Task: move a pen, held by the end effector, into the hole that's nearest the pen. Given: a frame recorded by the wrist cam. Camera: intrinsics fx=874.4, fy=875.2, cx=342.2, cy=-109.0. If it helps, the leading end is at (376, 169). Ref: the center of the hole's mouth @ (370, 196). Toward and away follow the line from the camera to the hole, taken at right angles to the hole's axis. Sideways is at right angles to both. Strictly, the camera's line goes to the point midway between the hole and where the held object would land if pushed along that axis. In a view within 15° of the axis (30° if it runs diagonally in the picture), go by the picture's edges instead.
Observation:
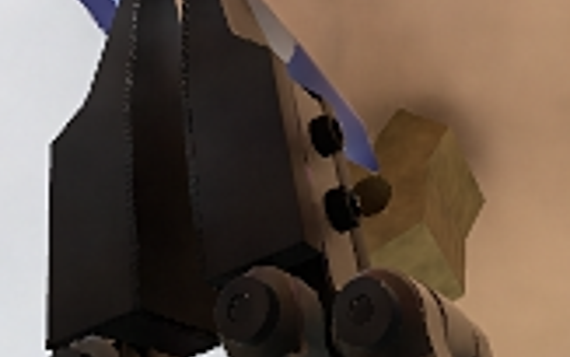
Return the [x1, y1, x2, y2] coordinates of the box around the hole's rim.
[348, 176, 392, 217]
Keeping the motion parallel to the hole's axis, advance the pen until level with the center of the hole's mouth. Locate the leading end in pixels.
(385, 184)
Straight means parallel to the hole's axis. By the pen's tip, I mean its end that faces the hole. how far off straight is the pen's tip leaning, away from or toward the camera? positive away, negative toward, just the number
+3°
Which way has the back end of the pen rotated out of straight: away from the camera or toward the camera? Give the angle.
Toward the camera, 3°
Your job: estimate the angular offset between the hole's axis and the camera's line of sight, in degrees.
39
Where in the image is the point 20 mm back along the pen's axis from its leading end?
(336, 124)
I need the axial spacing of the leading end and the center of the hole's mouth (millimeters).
5.7
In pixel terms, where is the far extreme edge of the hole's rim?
(360, 180)
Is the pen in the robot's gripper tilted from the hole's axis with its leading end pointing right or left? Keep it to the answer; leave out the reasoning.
Right
